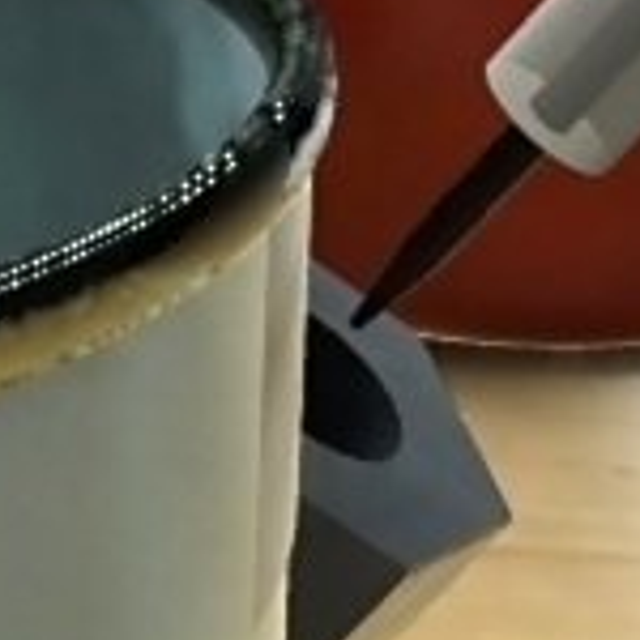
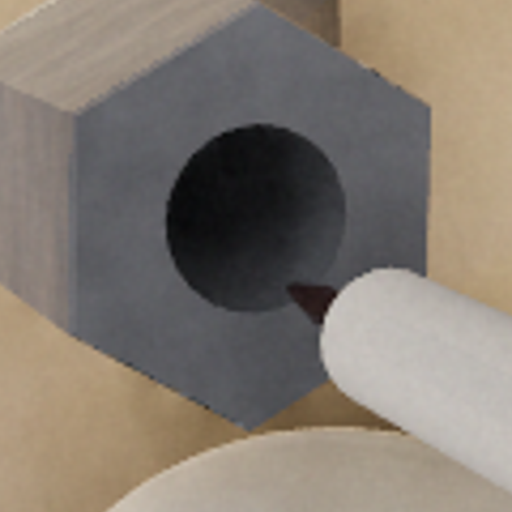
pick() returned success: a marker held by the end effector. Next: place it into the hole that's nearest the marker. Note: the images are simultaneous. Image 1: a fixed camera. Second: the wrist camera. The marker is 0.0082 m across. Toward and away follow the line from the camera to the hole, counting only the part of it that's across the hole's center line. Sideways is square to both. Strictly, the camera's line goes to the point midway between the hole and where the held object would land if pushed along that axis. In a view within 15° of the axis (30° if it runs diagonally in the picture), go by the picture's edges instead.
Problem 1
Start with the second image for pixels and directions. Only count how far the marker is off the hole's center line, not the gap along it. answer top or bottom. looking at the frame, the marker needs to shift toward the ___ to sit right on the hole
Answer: top
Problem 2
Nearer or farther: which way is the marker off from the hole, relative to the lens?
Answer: Farther
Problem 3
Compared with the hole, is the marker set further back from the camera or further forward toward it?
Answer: Further back
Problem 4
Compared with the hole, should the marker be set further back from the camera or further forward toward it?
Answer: Further forward
